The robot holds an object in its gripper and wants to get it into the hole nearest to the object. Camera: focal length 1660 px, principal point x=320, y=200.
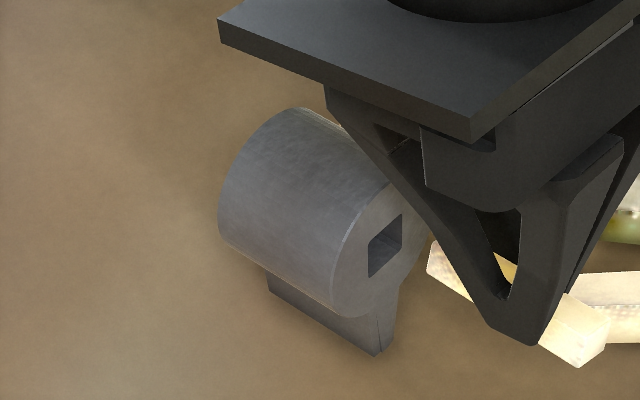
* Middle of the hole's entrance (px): x=385, y=246
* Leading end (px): x=437, y=250
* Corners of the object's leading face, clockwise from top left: x=430, y=241, x=451, y=227, x=444, y=259, x=423, y=272
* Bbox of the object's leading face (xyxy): [423, 227, 451, 272]
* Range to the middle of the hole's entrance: 41.6 cm
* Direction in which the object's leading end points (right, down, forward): [-0.75, -0.46, 0.47]
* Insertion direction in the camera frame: [-0.75, -0.44, 0.48]

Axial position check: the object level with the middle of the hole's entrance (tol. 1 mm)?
No
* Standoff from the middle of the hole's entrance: 13 mm
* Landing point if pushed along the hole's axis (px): x=397, y=227
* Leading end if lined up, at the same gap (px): x=425, y=269
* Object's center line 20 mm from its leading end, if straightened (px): x=503, y=288

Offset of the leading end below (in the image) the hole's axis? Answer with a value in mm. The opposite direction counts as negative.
-6

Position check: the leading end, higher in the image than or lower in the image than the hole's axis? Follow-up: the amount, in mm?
Higher, 6 mm

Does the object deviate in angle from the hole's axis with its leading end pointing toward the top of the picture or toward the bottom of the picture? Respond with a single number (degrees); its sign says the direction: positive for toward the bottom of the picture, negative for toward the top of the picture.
-1

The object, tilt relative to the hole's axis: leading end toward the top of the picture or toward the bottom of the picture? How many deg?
Up, 1 degree

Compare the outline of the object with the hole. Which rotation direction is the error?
Clockwise

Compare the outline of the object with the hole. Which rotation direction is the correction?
Counterclockwise

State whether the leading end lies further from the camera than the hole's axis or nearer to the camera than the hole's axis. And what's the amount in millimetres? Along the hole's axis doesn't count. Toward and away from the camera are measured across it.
Further, 1 mm

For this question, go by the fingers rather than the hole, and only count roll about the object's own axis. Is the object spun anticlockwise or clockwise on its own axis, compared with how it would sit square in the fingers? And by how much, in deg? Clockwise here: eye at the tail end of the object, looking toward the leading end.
Clockwise, 11 degrees
